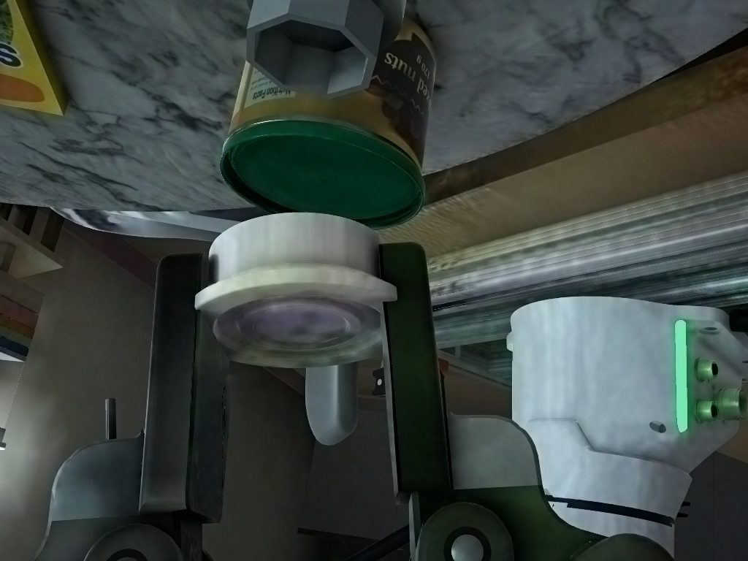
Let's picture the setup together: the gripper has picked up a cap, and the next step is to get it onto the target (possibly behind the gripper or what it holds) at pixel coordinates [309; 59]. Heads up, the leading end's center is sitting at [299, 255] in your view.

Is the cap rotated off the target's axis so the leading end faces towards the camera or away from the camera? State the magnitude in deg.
away, 8°
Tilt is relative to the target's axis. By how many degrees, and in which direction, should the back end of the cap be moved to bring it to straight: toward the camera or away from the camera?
8°, away from the camera
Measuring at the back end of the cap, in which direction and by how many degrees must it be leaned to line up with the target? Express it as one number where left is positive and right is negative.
+10°
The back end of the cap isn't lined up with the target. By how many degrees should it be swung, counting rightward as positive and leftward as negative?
-10°
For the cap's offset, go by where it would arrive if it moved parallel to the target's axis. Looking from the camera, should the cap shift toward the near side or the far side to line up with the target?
Near side
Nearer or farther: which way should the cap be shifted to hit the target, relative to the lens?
Nearer
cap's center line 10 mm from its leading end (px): [300, 313]
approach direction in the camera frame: [0.15, -0.93, 0.33]
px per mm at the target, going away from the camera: 3.4
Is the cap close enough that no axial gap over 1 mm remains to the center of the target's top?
no
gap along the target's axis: 35.1 mm
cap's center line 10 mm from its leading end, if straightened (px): [288, 315]
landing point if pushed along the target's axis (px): [335, 71]
